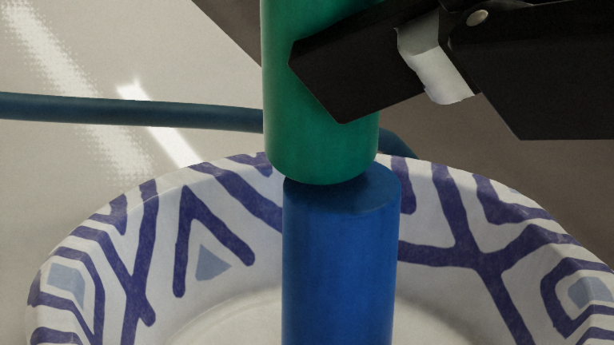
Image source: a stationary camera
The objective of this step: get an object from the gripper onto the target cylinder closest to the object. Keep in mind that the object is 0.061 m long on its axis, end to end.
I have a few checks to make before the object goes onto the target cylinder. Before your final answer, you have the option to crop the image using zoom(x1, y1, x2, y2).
zoom(210, 0, 530, 320)
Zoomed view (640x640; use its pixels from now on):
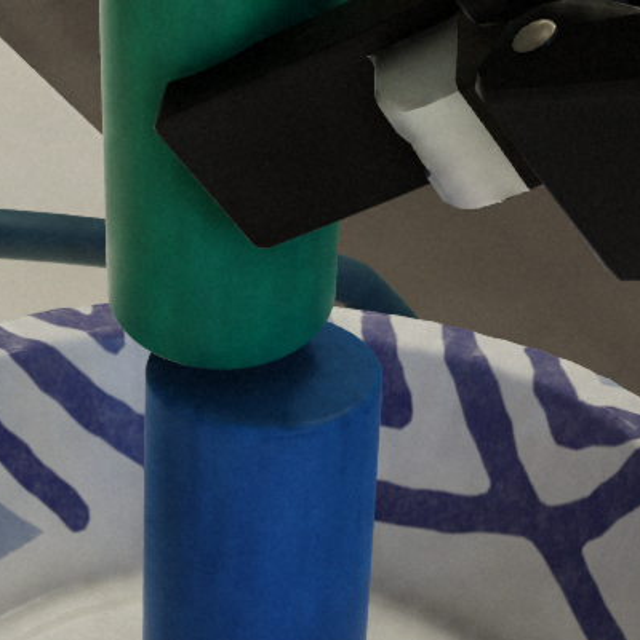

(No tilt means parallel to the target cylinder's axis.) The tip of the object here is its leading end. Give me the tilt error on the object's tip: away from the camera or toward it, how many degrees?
Away from the camera, 14°

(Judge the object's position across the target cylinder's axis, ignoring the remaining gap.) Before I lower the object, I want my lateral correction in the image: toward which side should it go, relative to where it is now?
The right.

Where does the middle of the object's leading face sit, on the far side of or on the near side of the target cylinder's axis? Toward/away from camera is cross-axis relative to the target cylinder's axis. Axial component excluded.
far side

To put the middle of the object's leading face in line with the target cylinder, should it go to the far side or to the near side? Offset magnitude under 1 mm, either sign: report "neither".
near side

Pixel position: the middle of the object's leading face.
(221, 293)

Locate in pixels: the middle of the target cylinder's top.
(264, 364)

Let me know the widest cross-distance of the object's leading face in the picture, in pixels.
227

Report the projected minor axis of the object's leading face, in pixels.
155

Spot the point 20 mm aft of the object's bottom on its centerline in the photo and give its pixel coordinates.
(222, 171)

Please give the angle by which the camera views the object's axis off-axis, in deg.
47

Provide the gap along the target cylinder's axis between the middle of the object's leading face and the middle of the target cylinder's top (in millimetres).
5.9

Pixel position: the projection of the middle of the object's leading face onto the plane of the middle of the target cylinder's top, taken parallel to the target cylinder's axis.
(220, 334)

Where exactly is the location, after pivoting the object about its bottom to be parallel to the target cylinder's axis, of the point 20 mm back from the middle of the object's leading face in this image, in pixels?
(224, 149)
